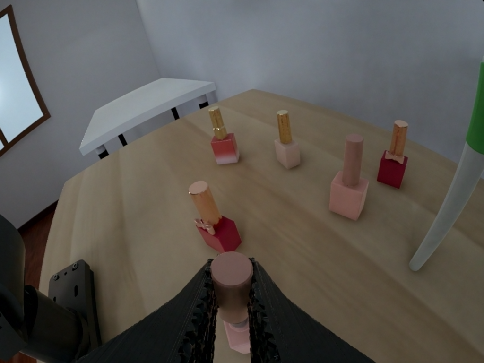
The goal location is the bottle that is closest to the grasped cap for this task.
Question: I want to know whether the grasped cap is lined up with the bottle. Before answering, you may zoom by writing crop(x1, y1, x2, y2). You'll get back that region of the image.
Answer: crop(180, 260, 280, 360)
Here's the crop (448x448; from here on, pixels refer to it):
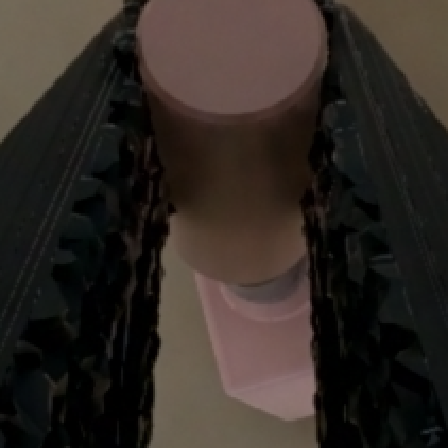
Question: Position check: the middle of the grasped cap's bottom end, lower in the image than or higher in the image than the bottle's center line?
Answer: higher
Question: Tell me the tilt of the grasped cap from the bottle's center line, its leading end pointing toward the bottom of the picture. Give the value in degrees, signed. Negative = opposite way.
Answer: 1.6
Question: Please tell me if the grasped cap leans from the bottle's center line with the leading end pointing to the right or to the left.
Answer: left
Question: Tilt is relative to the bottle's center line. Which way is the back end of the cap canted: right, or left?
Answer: It's canted right.
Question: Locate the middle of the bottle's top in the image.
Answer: [252, 252]
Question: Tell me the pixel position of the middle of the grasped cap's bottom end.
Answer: [240, 216]
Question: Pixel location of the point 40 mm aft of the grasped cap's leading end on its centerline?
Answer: [231, 59]
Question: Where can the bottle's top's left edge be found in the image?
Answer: [212, 253]
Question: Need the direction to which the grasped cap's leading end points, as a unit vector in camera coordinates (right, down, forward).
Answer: [-0.01, 0.80, 0.61]
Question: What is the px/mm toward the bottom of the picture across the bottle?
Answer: 7.1
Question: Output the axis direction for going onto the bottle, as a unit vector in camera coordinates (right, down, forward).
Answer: [0.21, 0.76, 0.61]
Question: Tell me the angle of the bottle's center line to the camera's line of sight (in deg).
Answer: 20.8 degrees
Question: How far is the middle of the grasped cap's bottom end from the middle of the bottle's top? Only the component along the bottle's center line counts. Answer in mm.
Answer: 13.0 mm
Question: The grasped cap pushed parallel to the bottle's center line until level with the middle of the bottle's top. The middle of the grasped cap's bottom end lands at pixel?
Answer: [266, 245]
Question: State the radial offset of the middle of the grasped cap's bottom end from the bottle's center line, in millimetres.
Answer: 2.0 mm
